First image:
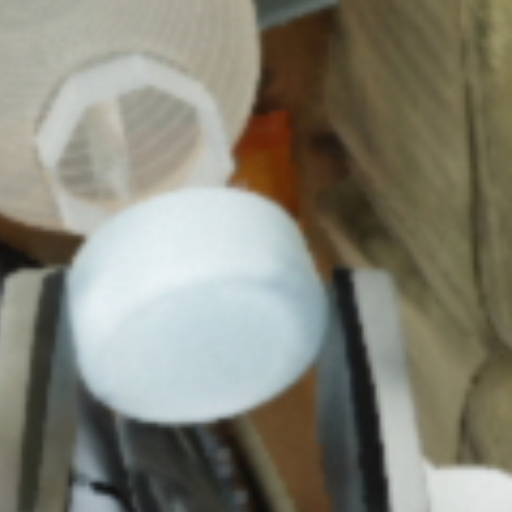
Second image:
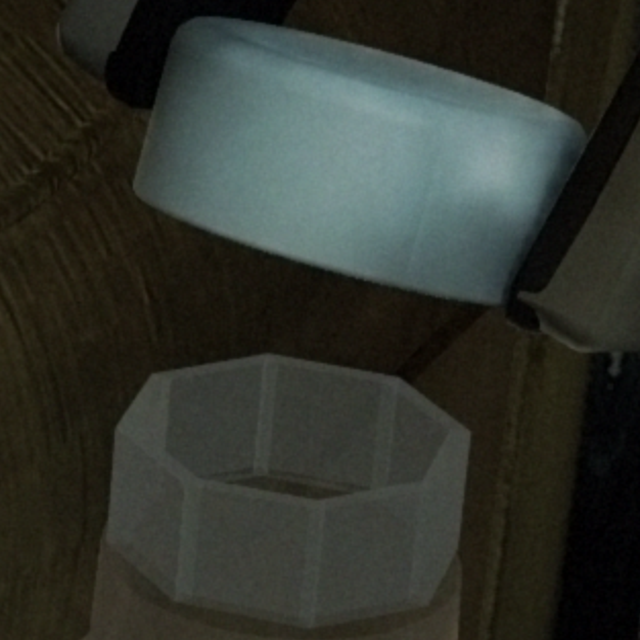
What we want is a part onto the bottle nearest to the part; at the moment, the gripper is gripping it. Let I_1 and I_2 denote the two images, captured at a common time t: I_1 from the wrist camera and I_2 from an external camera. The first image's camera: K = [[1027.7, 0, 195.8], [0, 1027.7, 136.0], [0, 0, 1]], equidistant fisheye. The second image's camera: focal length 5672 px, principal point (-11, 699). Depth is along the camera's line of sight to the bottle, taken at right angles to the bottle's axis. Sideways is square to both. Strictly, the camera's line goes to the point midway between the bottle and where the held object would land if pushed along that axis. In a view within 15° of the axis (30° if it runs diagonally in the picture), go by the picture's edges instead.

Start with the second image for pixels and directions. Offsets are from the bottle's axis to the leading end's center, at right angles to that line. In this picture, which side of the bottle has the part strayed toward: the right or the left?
It has strayed toward the right.
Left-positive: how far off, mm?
-1.6 mm
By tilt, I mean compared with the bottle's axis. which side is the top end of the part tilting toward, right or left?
right
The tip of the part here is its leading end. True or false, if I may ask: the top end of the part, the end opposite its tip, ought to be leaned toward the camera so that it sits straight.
True
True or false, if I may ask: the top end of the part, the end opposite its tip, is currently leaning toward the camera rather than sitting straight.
False
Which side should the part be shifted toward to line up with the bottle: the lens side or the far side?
the lens side
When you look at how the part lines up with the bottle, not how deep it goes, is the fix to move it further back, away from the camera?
No
